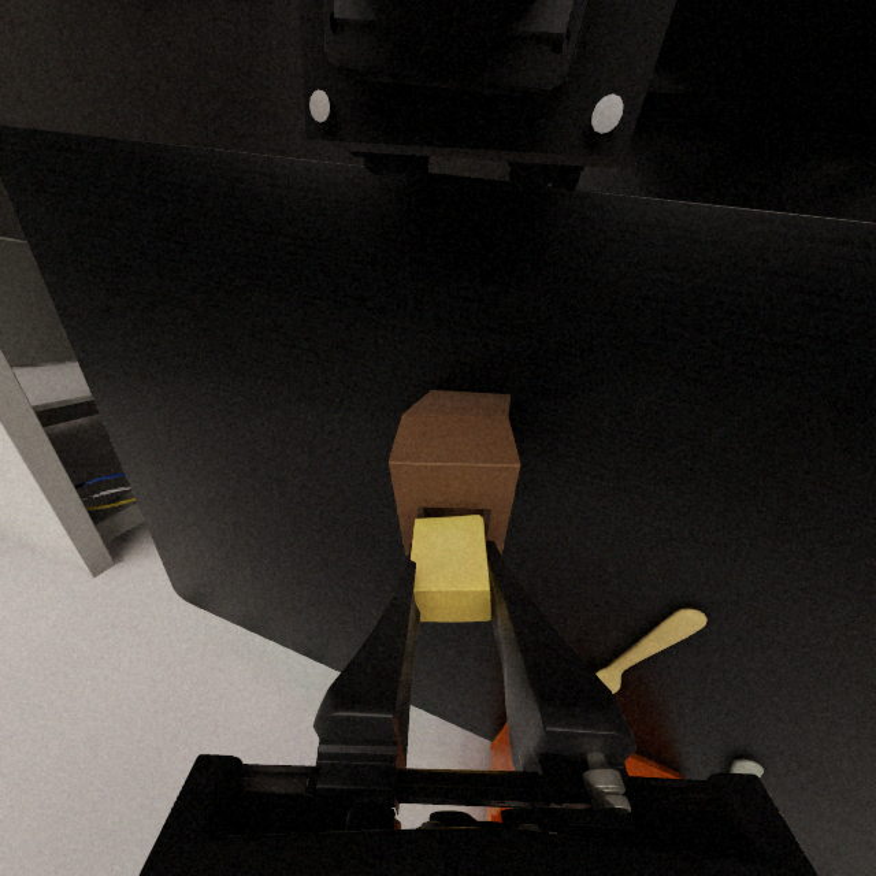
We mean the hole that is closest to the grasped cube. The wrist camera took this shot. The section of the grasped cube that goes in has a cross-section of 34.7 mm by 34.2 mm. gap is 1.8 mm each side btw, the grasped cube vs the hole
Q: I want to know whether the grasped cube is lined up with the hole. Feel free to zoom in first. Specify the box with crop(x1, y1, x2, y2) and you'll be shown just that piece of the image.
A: crop(380, 490, 540, 650)
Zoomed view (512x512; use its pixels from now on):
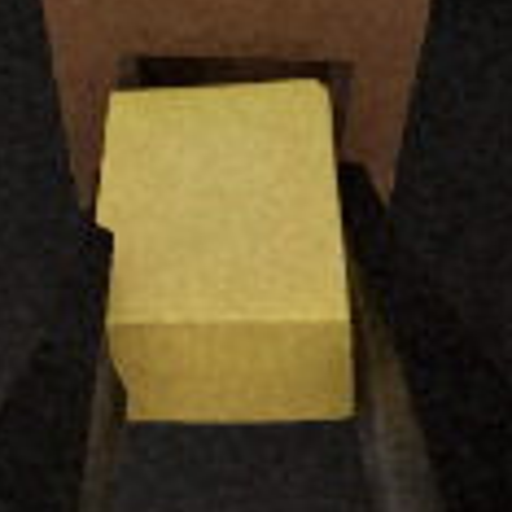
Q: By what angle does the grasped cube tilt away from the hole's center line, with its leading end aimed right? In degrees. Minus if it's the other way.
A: -2
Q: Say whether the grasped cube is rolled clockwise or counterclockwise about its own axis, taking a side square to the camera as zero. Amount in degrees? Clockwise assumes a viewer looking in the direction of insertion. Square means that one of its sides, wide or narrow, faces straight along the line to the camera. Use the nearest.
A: counterclockwise, 6 degrees
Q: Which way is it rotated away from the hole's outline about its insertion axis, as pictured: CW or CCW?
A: CCW
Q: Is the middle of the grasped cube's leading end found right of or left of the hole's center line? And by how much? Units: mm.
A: left, 0.5 mm
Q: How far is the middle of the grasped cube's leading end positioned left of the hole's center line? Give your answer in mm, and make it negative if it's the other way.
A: 0.5
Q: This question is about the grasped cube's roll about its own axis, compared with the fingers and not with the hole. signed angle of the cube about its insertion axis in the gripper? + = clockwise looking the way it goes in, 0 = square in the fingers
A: -8°
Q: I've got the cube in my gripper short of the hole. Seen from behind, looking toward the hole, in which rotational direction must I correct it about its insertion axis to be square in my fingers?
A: Clockwise
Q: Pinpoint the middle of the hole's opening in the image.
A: (232, 127)
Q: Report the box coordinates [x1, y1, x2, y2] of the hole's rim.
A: [113, 53, 354, 192]
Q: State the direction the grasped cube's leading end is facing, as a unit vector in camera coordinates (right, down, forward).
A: [0.03, -0.62, 0.79]
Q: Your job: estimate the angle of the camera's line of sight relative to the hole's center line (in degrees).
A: 56 degrees
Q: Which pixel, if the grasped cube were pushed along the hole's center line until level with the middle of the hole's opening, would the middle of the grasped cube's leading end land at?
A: (229, 121)
